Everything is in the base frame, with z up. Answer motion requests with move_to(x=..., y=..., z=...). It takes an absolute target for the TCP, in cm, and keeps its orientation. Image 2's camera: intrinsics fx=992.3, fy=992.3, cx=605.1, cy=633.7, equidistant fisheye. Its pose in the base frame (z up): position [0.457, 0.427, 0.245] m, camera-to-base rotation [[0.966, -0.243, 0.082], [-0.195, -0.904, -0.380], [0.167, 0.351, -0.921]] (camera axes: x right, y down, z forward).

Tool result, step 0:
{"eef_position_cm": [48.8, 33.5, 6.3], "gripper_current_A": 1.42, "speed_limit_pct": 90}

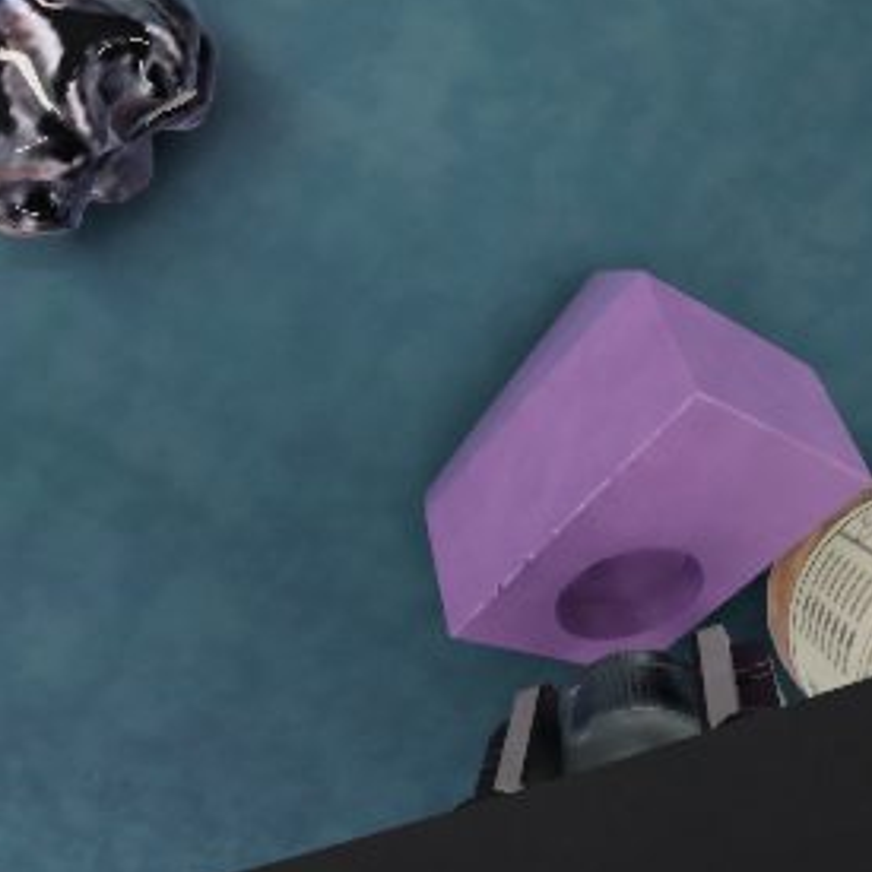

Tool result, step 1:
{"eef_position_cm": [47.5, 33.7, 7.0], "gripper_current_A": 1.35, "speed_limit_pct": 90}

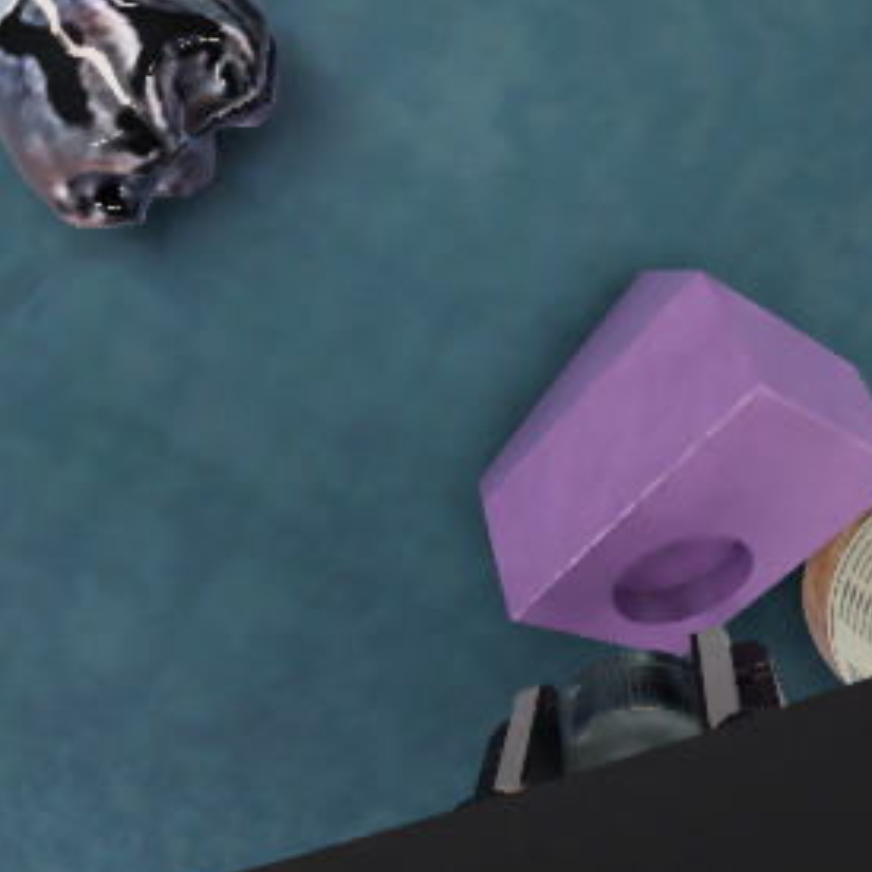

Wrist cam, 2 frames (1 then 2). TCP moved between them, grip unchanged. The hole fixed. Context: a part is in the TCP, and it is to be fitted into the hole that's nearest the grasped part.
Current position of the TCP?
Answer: [47.5, 33.7, 7.0]
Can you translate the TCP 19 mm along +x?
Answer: move_to(x=49.4, y=33.7, z=7.0)
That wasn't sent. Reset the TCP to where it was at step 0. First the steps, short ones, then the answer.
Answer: Now at [47.5, 33.7, 7.0]
Move by [1.3, -0.2, -0.7]
x: 47.5 + 1.3 = 48.8
y: 33.7 - 0.2 = 33.5
z: 7.0 - 0.7 = 6.3
Answer: move_to(x=48.8, y=33.5, z=6.3)
